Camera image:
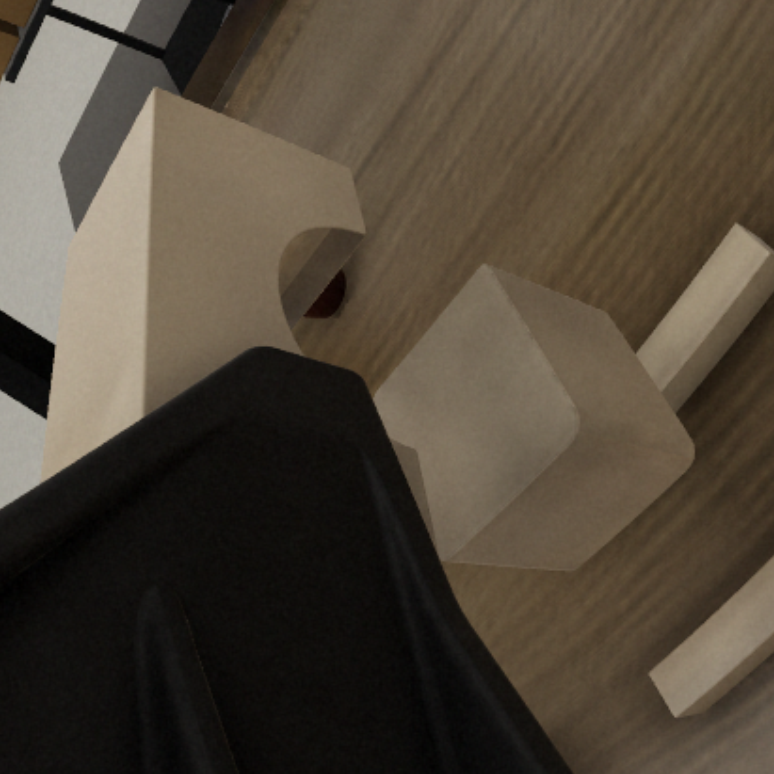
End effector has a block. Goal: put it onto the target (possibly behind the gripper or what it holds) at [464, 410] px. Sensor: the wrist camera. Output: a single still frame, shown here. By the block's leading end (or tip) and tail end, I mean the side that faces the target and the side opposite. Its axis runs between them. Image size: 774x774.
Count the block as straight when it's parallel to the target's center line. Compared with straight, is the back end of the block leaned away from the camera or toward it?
Away from the camera
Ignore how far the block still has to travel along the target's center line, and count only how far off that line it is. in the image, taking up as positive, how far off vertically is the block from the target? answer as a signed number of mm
-4.3 mm
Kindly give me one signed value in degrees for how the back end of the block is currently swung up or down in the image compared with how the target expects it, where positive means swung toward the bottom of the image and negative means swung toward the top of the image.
-4°
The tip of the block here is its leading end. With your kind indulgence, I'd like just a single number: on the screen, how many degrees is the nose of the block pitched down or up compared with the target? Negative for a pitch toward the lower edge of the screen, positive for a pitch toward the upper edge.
-4°
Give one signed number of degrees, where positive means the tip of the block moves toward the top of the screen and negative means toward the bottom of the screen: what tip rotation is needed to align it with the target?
4
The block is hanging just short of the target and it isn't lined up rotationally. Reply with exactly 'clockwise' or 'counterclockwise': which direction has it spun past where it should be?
clockwise
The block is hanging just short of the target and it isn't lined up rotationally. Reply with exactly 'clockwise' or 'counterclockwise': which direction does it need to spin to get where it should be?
counterclockwise
